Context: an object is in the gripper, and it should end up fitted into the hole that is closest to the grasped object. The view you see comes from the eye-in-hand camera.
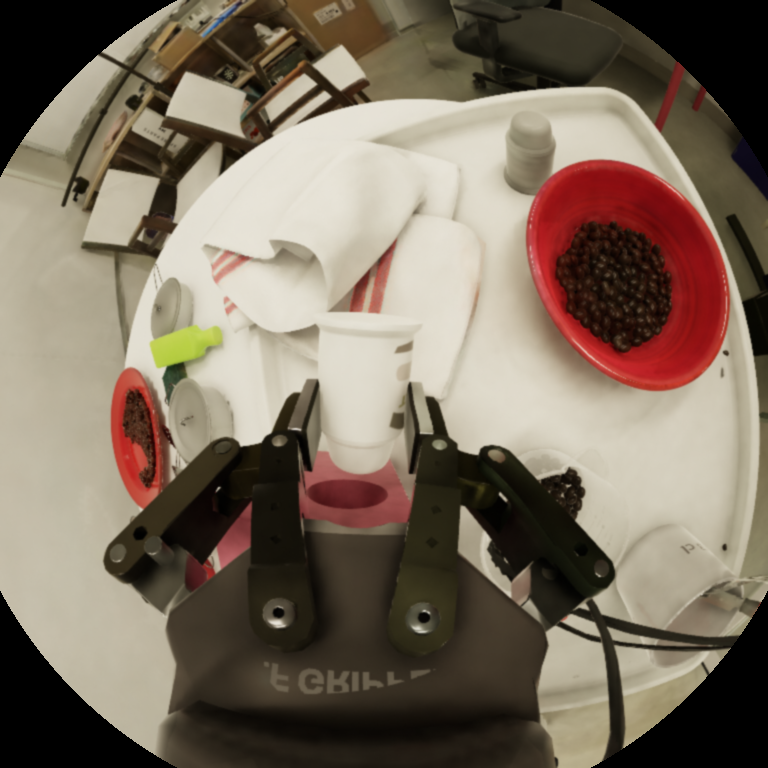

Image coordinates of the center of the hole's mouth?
[347, 492]
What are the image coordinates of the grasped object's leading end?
[359, 462]
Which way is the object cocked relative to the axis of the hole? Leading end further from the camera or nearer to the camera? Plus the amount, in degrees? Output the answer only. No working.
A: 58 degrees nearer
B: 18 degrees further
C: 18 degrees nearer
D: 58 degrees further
B
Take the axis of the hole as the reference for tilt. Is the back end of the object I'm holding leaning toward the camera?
Yes.
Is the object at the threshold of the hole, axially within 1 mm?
no
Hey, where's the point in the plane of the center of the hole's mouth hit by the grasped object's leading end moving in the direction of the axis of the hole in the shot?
[358, 495]
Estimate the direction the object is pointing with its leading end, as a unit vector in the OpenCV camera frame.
[-0.08, 0.95, 0.31]
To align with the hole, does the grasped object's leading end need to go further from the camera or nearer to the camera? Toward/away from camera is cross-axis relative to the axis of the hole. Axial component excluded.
further
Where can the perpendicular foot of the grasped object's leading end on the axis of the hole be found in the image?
[347, 460]
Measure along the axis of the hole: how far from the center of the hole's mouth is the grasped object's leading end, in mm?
18 mm
